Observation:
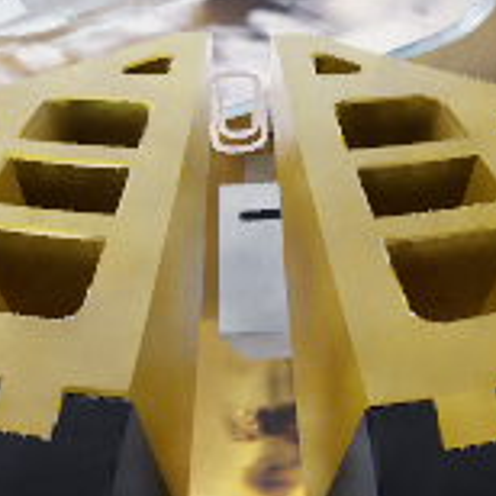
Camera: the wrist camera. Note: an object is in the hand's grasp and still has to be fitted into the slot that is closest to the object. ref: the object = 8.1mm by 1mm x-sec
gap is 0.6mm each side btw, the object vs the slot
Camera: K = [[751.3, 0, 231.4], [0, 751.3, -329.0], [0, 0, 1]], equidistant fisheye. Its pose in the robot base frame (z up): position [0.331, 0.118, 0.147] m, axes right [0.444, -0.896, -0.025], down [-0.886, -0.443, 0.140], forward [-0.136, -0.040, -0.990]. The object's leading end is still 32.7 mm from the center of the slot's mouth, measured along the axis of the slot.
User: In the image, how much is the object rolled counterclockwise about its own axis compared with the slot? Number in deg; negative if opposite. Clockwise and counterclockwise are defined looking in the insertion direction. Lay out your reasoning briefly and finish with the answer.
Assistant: Across its leading end, its midline runs from (220, 152) to (259, 148)
Matched to the slot, that would run from (220, 150) to (260, 149)
So it's rolled about 6° counterclockwise
=> 6
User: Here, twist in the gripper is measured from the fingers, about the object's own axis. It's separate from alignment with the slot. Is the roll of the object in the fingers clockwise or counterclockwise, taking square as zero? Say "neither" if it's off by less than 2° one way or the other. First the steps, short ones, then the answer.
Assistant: Across its leading end, its midline runs from (220, 152) to (259, 148)
Square in the fingers, that would run from (220, 150) to (260, 149)
So it's rolled about 6° counterclockwise
=> Counterclockwise
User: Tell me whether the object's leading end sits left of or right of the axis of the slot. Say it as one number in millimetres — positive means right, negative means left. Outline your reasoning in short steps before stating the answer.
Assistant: Leading end at (240, 150), slot at (263, 214)
Gap along the axis ≈ 32.7 mm
Pushed straight in, it lands at (263, 214)
Its miss has a component of 0.6 px right
Scale that way ≈ 5.41 px/mm
Offset = 0.6 / 5.41 = 0.1 mm
=> 0.1
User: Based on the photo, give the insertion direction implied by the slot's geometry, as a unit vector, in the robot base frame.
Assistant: [-0.76, -0.53, -0.37]
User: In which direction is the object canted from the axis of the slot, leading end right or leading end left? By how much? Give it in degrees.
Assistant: Left, 6°
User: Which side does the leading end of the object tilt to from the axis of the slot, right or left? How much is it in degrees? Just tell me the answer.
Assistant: Left, 6°
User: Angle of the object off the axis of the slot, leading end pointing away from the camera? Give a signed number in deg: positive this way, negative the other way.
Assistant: 5
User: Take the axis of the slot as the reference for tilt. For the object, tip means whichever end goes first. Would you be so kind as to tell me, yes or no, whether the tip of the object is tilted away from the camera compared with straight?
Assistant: Yes
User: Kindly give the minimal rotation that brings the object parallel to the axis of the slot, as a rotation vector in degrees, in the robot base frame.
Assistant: [-4, 2, 6]
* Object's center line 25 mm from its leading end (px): (238, 84)
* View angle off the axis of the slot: 19°
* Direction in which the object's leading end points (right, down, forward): [0.02, 0.83, 0.55]
